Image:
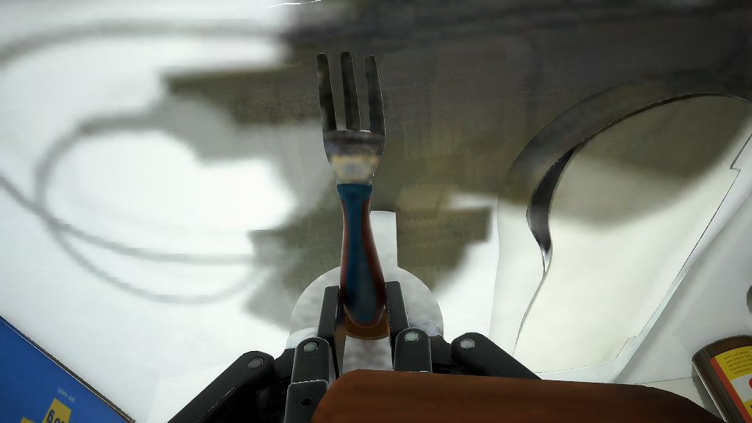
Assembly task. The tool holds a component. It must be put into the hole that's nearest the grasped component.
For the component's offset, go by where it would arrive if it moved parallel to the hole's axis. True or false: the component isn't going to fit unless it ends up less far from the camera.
False
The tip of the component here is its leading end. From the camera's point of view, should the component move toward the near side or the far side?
Toward the far side.
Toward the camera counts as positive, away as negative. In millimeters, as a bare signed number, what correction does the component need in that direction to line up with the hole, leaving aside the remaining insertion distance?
-3.3
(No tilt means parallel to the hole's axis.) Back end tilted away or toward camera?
away
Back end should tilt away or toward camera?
toward
